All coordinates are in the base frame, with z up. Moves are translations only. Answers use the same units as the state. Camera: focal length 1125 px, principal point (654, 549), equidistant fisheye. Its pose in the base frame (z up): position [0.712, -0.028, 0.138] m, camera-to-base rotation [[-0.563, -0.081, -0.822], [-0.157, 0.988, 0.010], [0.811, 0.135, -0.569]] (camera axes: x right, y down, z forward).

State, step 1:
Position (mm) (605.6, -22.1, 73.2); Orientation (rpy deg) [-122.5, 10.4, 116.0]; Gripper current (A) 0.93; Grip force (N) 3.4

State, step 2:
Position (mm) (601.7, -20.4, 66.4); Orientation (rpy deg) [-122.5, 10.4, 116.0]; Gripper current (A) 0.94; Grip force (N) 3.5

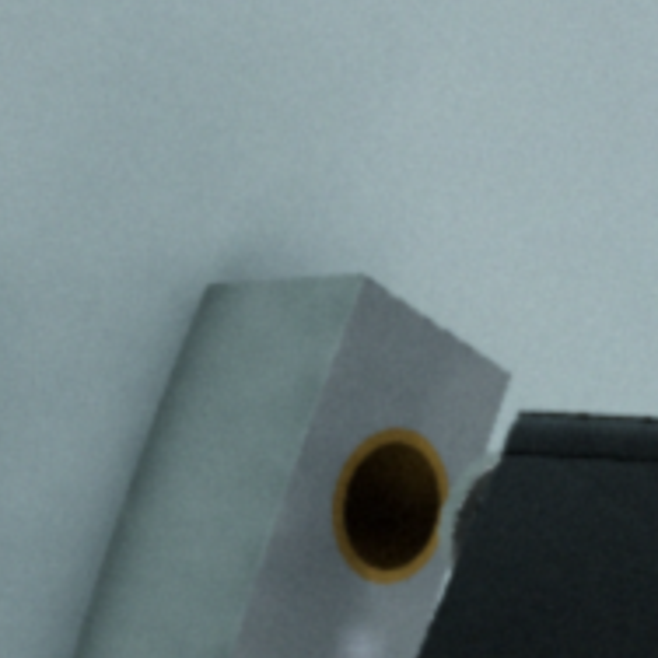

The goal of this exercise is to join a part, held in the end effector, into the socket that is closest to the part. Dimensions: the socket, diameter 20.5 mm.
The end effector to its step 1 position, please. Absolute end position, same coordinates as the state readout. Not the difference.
(605.6, -22.1, 73.2)
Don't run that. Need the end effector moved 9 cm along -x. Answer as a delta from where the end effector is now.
(-90.0, 0.0, 0.0)
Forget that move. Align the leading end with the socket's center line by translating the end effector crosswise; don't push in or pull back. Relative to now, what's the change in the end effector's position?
(-8.7, 1.0, 0.0)
